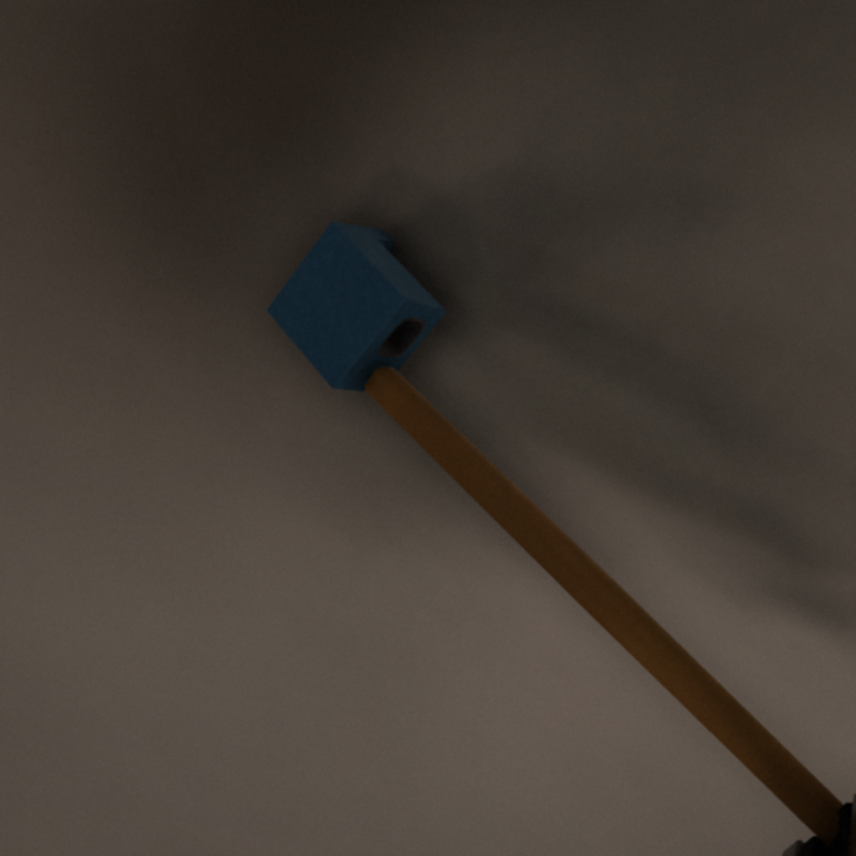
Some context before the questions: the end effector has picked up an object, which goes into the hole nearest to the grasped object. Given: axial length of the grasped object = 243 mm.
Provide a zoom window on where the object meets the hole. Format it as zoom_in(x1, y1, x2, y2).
zoom_in(220, 300, 450, 530)
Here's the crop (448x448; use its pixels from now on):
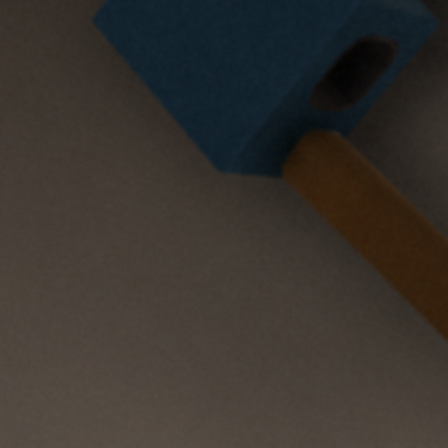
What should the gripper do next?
Tilt the object's tail end 4 deg left, pivoting on its leading end. Shift the object 9.2 mm right and 3.2 mm towards the camera. Then push it straight in.
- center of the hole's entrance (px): (354, 74)
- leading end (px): (306, 150)
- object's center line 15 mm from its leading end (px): (401, 243)
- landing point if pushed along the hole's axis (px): (298, 142)
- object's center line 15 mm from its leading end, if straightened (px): (393, 250)
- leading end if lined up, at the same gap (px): (362, 82)
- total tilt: 4 deg
